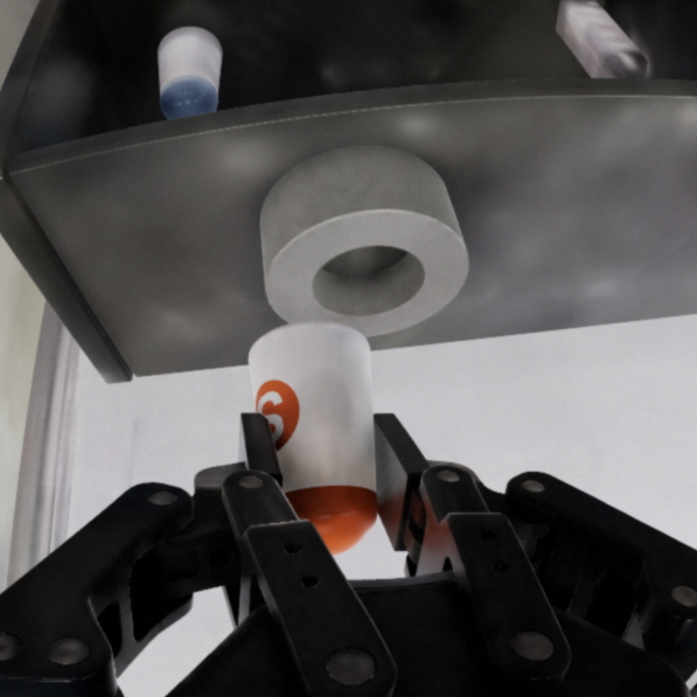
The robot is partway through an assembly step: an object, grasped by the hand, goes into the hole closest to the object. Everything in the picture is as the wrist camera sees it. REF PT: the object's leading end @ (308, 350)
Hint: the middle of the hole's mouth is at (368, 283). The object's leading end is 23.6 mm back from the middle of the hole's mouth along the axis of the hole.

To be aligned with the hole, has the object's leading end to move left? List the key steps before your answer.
Leading end at (308, 350), hole at (368, 283)
Gap along the axis ≈ 23.6 mm
Pushed straight in, it lands at (301, 286)
Its miss has a component of 66.8 px left
Scale that way ≈ 3.16 px/mm
Offset = 66.8 / 3.16 = 21.1 mm
Final answer: no
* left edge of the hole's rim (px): (312, 291)
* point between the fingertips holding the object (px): (314, 444)
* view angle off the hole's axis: 54 deg
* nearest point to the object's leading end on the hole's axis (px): (380, 346)
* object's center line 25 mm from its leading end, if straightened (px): (316, 428)
